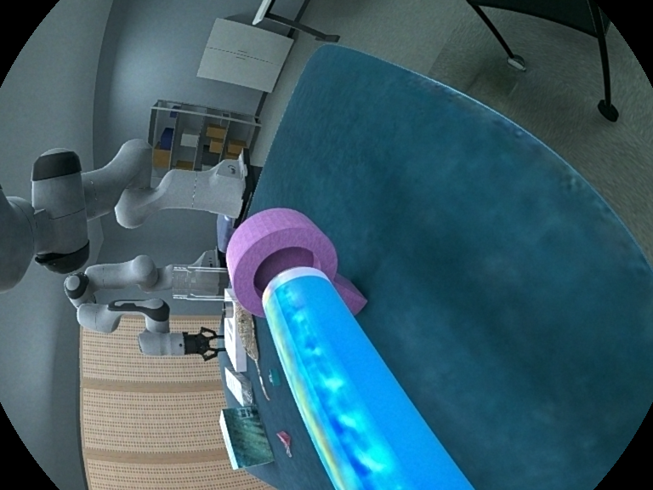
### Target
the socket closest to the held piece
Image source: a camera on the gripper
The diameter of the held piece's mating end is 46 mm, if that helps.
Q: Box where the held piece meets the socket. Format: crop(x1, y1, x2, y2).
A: crop(150, 160, 470, 480)
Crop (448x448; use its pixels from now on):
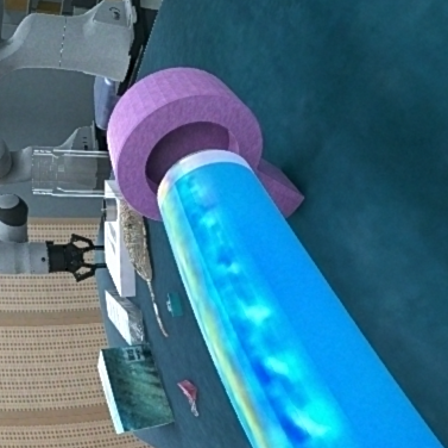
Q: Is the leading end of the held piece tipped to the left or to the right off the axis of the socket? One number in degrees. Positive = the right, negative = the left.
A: 3
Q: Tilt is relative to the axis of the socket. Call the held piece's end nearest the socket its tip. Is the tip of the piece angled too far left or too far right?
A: Too far right
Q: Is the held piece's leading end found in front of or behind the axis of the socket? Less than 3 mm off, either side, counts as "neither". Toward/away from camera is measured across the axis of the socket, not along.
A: neither
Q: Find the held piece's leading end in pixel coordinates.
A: (203, 184)
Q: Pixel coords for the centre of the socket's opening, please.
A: (193, 165)
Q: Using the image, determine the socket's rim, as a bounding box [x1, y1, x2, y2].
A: [145, 121, 239, 203]
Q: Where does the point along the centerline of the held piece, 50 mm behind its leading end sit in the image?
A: (243, 266)
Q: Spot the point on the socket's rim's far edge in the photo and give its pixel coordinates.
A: (210, 195)
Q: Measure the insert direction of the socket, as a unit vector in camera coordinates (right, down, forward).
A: [-0.44, -0.47, 0.76]
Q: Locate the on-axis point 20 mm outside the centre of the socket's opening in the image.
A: (208, 190)
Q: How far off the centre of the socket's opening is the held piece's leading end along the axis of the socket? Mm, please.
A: 15 mm
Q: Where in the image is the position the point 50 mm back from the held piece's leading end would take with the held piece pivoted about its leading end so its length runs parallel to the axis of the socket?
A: (250, 263)
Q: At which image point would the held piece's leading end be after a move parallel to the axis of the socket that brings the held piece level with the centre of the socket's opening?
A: (192, 166)
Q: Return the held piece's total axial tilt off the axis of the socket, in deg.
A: 4 degrees
